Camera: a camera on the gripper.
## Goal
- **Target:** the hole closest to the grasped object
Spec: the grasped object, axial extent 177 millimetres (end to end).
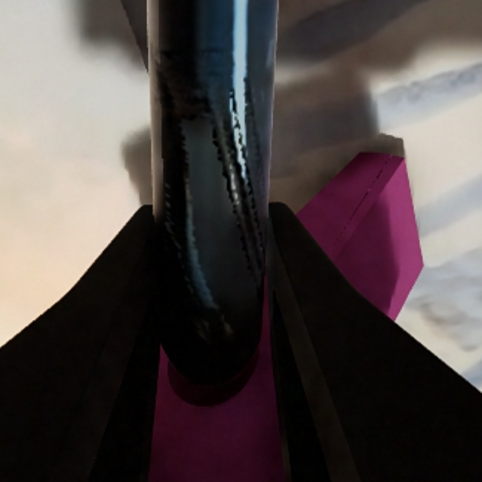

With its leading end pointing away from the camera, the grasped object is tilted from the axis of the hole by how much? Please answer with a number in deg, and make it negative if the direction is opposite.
-3
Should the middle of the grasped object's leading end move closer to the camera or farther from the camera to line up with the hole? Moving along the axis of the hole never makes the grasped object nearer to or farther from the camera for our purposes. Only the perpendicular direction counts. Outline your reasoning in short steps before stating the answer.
Leading end at [208, 358], hole at [211, 363]
Gap along the axis ≈ 13.5 mm
Pushed straight in, it lands at [228, 411]
Its miss has a component of 50.0 px closer to the camera
Scale that way ≈ 4.07 px/mm
Offset = 50.0 / 4.07 = 12.3 mm
Answer: Farther
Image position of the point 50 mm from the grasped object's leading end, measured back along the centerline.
[205, 83]
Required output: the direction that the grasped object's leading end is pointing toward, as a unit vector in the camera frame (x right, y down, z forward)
[0.01, 0.95, 0.32]
